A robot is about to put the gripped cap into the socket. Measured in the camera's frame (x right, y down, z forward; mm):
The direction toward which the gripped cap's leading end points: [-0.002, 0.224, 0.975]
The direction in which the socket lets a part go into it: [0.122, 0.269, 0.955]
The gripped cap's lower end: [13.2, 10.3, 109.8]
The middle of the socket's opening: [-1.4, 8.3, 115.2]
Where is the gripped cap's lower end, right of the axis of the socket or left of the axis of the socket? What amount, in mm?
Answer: 15 mm right

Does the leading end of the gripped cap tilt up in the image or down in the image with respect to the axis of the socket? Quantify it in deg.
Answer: 3 degrees up

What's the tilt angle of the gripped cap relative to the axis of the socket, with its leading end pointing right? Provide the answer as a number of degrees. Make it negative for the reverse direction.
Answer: -7

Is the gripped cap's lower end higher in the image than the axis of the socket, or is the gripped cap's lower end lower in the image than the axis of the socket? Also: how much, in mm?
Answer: 3 mm lower
